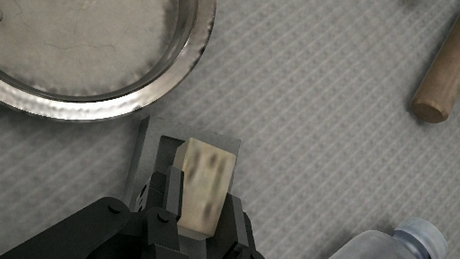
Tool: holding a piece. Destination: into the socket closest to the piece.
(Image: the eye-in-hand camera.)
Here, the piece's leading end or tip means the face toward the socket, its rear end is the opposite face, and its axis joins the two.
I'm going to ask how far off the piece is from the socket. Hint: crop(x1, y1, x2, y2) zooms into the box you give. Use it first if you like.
crop(60, 29, 290, 259)
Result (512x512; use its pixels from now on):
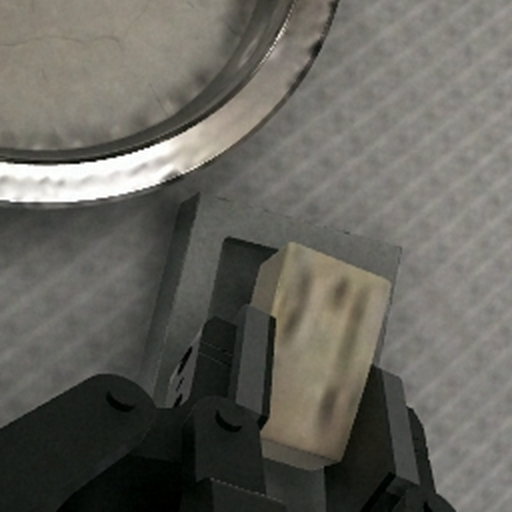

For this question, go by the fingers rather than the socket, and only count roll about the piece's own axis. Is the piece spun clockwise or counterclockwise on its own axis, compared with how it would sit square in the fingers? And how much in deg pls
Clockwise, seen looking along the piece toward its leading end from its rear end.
counterclockwise, 5.7°

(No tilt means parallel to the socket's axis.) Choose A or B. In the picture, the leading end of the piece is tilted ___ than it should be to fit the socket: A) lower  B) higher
A

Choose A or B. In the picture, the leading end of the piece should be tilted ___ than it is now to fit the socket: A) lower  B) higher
B

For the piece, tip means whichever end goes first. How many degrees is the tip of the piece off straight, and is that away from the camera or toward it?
4.1°, toward the camera

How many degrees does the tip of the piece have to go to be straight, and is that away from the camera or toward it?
4.1°, away from the camera

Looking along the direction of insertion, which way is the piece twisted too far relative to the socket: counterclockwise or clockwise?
clockwise

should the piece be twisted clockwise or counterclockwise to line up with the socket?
counterclockwise

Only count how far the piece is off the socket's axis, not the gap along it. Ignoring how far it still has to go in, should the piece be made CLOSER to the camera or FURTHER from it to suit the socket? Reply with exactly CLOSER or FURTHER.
CLOSER

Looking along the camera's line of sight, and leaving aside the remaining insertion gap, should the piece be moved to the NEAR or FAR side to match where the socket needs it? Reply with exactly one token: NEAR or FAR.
NEAR

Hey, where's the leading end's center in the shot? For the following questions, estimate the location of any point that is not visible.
(289, 366)

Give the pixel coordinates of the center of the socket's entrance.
(258, 337)

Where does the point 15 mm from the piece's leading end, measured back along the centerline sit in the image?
(315, 353)

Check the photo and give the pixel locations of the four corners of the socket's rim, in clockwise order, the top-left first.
(224, 235), (328, 262), (291, 439), (181, 418)

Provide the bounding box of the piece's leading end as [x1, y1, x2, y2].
[209, 262, 359, 475]

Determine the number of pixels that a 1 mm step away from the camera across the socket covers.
4.1

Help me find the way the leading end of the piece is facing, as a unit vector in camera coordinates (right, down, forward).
[-0.45, 0.31, 0.84]

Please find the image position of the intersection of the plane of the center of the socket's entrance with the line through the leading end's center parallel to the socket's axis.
(273, 364)
